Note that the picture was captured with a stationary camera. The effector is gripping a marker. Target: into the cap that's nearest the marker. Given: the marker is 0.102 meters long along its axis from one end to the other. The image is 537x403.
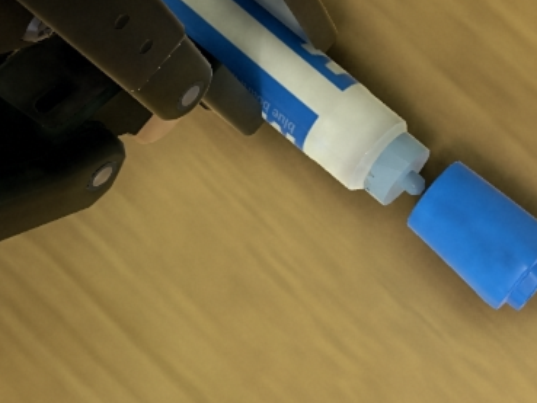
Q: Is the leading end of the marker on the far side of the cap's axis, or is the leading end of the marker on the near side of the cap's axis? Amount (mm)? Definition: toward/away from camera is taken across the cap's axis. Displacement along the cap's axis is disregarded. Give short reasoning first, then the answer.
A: Leading end at (422, 191), cap at (432, 192)
Gap along the axis ≈ 1.5 mm
Pushed straight in, it lands at (428, 196)
Its miss has a component of 0.9 px to the near side
Scale that way ≈ 0.79 px/mm
Offset = 0.9 / 0.79 = 1.1 mm
So: Near side, 1.1 mm
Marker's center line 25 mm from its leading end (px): (325, 110)
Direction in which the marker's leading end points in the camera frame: [0.75, 0.64, -0.14]
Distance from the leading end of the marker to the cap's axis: 1.5 mm
